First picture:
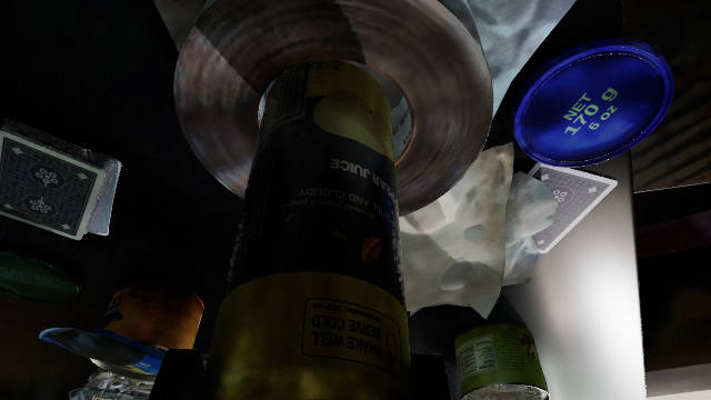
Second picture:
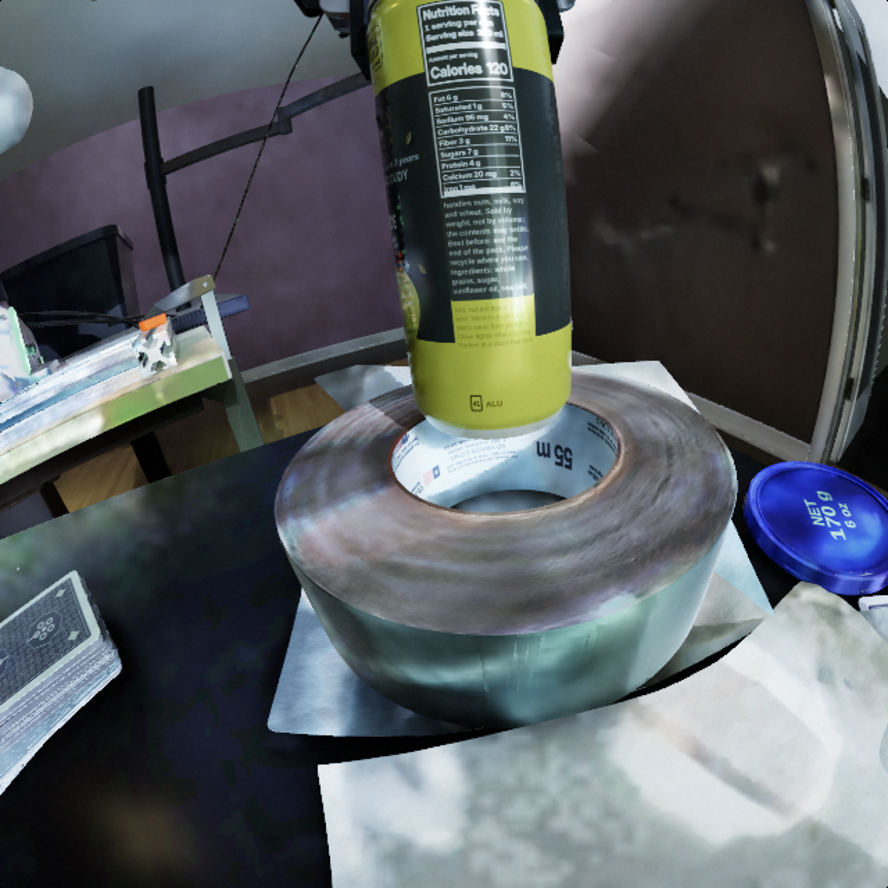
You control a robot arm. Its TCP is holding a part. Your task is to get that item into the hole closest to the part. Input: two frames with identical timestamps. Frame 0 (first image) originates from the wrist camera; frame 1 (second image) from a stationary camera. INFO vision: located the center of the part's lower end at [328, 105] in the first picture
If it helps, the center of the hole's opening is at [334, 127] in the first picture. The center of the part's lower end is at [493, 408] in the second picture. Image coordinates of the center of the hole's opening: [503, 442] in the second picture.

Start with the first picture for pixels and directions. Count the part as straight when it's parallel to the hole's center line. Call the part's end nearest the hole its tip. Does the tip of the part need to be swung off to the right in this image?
Yes.

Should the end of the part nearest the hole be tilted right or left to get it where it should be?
right

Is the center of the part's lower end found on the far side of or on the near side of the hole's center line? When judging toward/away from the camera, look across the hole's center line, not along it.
near side

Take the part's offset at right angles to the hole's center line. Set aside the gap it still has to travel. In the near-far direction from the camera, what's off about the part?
It's too near the camera.

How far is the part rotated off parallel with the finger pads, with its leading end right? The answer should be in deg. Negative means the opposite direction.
0
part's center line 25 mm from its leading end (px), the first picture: [326, 140]
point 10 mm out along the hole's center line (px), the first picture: [333, 140]
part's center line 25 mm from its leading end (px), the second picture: [488, 341]
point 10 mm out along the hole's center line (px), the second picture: [501, 415]
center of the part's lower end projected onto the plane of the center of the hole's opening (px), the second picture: [494, 420]
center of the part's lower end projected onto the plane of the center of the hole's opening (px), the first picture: [329, 98]
